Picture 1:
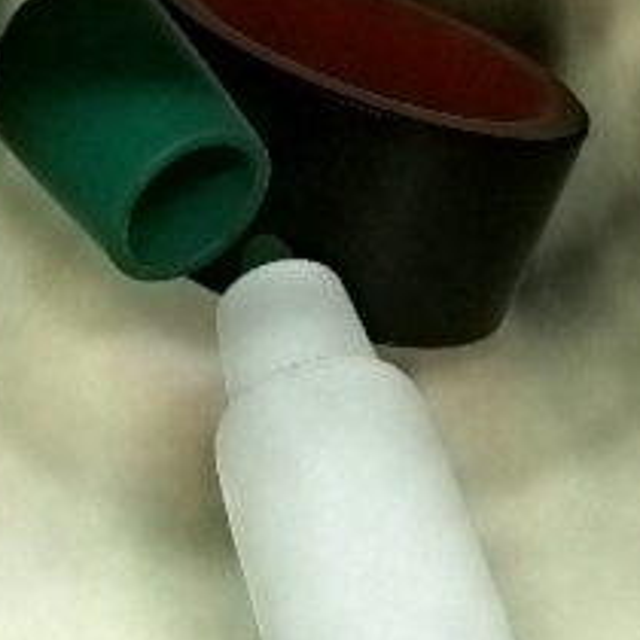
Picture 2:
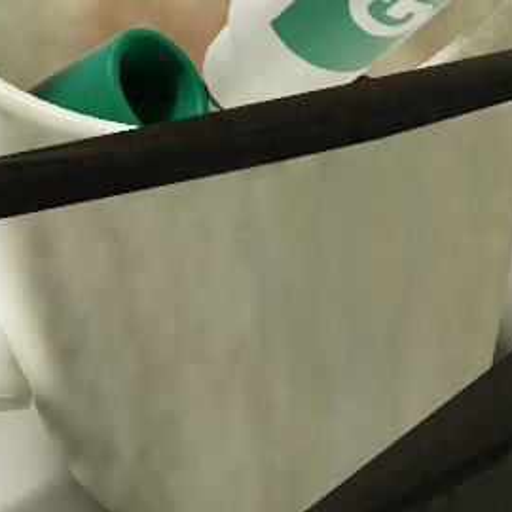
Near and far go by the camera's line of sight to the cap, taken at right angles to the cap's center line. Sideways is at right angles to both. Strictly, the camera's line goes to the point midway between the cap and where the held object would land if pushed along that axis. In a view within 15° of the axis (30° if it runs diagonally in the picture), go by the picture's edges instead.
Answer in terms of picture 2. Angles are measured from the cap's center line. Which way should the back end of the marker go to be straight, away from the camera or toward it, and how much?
Away from the camera, 17 degrees.
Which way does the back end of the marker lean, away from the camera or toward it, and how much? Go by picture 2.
Toward the camera, 17 degrees.
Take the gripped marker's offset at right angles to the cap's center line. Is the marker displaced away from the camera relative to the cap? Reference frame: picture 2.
Yes
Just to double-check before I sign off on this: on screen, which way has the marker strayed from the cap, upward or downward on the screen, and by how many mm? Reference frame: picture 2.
Downward, 4.7 mm
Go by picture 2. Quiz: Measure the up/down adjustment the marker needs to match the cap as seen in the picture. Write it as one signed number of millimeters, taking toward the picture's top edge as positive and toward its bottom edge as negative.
+4.7 mm
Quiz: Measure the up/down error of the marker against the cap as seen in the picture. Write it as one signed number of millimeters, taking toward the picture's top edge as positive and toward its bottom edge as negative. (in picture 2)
-4.7 mm
